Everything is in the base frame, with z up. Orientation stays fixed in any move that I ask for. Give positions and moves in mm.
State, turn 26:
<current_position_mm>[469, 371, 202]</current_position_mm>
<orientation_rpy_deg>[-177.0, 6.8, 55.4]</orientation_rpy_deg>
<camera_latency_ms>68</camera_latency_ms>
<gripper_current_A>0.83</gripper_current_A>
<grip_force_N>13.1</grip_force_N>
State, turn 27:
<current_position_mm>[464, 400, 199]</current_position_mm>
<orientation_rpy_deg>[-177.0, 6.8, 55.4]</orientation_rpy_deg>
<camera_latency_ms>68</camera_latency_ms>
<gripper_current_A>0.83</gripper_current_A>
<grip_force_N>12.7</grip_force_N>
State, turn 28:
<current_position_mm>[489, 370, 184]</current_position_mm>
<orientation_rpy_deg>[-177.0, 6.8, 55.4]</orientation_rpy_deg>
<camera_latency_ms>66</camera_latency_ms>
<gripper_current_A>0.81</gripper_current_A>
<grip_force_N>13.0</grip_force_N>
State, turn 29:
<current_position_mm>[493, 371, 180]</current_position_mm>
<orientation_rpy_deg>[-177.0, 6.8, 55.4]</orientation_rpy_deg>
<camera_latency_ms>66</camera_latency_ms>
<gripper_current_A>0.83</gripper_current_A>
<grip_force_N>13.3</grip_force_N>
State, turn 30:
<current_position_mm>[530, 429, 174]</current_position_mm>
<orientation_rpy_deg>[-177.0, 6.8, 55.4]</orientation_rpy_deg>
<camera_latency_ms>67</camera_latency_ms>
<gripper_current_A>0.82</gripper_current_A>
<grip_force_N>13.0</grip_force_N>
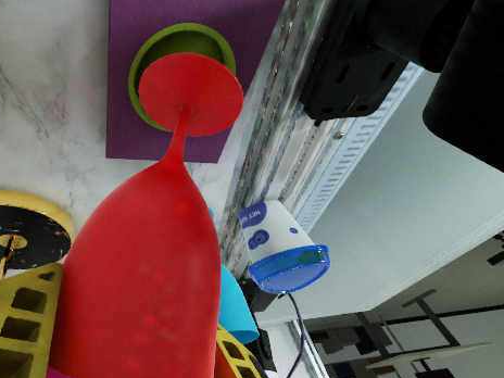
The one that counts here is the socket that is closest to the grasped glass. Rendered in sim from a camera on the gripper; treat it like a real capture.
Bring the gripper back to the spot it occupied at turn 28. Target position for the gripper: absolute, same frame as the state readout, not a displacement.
[489, 370, 184]
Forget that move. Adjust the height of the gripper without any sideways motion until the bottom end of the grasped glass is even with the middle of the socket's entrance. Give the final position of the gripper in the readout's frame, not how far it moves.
[530, 429, 147]
